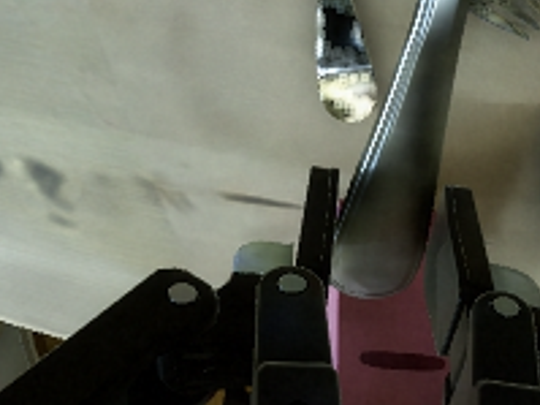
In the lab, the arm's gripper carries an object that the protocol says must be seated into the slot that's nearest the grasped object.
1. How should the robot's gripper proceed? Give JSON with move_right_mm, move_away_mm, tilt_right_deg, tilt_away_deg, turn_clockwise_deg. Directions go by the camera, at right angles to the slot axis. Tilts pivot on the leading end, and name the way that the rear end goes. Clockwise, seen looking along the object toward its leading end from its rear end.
{"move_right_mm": 16.0, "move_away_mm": -0.8, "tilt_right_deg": -1, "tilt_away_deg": 11, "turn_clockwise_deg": 0}
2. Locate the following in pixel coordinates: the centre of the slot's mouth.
[403, 361]
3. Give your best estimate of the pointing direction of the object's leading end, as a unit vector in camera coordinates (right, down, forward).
[-0.16, 0.76, 0.63]
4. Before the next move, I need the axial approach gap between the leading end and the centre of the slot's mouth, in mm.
22.2
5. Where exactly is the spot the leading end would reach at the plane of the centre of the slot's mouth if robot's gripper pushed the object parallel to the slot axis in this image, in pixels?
[351, 344]
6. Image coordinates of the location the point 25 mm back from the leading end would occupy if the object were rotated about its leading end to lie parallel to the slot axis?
[382, 226]
